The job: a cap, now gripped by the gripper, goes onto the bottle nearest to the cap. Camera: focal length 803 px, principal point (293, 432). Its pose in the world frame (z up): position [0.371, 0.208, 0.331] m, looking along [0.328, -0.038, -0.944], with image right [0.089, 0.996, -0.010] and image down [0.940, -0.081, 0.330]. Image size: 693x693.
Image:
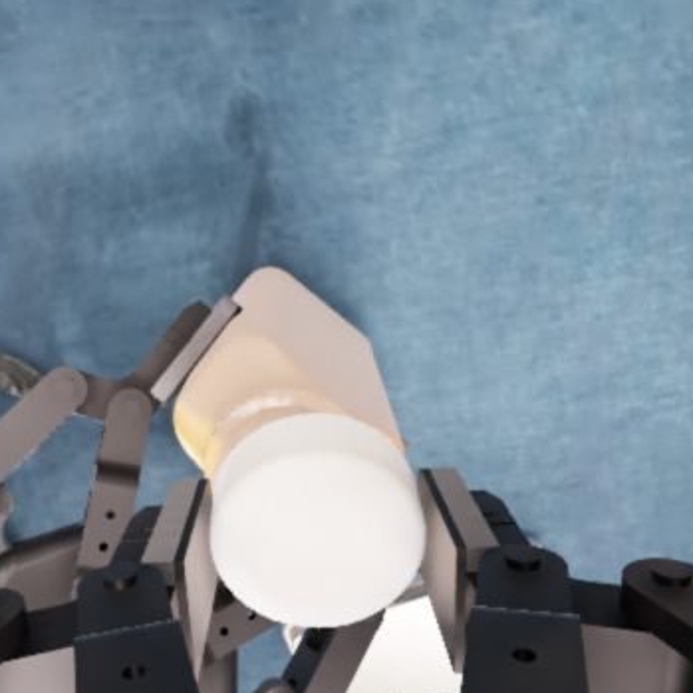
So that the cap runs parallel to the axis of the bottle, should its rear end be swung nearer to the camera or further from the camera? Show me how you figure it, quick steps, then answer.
If it were straight, the cap would be seen about 24° from end-on
It's seen about 35° from end-on
Its rear end leans 35 - 24 = 11° further from the camera, so its leading end points nearer to the camera
Answer: nearer
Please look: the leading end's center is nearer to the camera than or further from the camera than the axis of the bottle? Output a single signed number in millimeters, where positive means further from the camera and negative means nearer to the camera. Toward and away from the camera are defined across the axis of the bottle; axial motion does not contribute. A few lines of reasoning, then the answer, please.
Leading end at (315, 501), bottle at (287, 489)
Gap along the axis ≈ 24.2 mm
Pushed straight on, it lands at (314, 458)
Its miss has a component of 31.9 px nearer to the camera
Scale that way ≈ 4.01 px/mm
Offset = 31.9 / 4.01 = 8.0 mm
Answer: -8.0
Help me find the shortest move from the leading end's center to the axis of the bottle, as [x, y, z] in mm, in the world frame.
[7.4, -6.8, 0.0]
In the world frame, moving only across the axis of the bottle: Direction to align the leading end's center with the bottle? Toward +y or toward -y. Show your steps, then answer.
Move to the right ≈ -6.1 mm, along [0.09, 1.00, 0.00]
Move further from the camera ≈ 8.0 mm, along [1.00, -0.09, 0.00]
y: -6.1 × 1.0 + 8.0 × -0.09 = -6.8 mm
Answer: -y
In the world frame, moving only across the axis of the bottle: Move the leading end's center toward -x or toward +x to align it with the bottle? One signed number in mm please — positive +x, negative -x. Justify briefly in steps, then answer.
Move to the right ≈ -6.1 mm, along [0.09, 1.00, 0.00]
Move further from the camera ≈ 8.0 mm, along [1.00, -0.09, 0.00]
x: -6.1 × 0.09 + 8.0 × 1.0 = 7.5 mm
Answer: 7.5
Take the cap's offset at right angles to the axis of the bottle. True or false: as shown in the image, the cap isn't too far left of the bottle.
True
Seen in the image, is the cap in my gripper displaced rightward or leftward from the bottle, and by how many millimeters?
Rightward, 6.1 mm
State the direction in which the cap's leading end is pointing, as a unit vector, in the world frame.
[-0.18, 0.00, -0.98]
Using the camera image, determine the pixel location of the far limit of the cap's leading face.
(314, 580)
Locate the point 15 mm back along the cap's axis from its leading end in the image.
(318, 547)
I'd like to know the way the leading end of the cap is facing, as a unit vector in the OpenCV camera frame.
[-0.01, -0.50, 0.87]
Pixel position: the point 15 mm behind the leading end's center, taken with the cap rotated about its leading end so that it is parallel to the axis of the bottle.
(317, 535)
